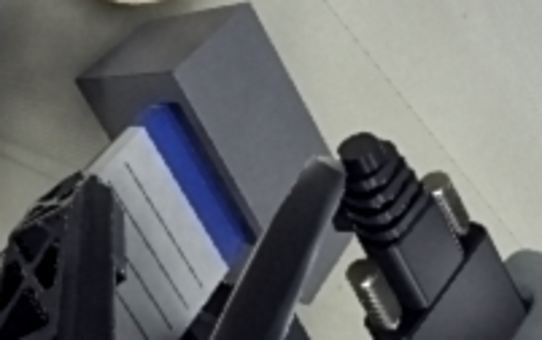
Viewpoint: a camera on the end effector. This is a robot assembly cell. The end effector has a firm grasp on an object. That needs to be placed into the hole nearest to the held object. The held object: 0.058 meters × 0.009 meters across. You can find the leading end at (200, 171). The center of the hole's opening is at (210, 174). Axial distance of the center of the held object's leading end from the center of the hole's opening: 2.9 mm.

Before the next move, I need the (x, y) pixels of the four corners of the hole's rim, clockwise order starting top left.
(157, 102), (178, 101), (262, 247), (239, 242)
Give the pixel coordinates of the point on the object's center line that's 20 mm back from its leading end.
(164, 214)
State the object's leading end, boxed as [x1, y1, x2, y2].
[153, 103, 247, 238]
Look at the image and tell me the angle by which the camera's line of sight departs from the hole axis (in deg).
61.6
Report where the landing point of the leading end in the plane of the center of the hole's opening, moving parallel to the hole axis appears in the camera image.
(206, 165)
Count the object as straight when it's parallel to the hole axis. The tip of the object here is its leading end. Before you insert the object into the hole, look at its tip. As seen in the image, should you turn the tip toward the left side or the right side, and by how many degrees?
The right side, 1.7 degrees
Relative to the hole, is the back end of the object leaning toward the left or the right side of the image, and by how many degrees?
Toward the right side, 1.7 degrees
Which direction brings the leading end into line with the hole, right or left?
right
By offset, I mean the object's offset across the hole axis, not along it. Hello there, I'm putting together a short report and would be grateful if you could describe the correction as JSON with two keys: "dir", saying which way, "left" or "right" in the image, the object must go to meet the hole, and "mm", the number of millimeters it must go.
{"dir": "right", "mm": 3.0}
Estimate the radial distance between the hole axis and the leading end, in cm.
0.39
